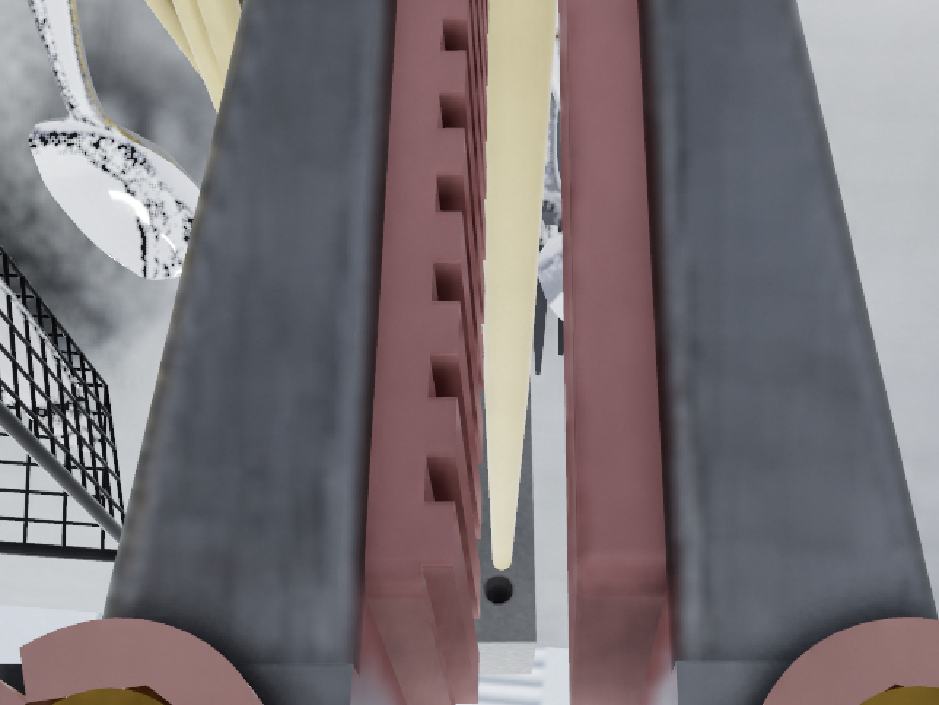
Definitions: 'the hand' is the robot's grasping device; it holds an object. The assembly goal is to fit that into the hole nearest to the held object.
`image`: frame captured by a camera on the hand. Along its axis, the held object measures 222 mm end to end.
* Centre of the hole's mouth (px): (498,589)
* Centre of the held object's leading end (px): (501,561)
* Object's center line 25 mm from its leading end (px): (502,532)
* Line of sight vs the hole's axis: 15 degrees
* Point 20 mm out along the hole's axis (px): (500,563)
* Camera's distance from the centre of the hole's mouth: 29.8 cm
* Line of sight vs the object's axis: 13 degrees
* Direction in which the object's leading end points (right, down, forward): [0.00, 0.37, 0.93]
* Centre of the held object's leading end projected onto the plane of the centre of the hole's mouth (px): (500,579)

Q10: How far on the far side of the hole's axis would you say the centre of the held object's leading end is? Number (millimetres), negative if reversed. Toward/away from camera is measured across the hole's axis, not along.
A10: 2.4

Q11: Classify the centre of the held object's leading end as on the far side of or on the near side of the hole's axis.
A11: Far side

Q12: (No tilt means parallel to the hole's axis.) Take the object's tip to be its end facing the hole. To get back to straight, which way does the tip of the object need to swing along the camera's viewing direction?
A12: Toward the camera

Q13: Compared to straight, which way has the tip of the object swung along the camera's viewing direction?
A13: Away from the camera

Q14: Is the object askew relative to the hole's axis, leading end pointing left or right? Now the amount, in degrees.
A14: 0 degrees
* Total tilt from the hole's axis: 4 degrees
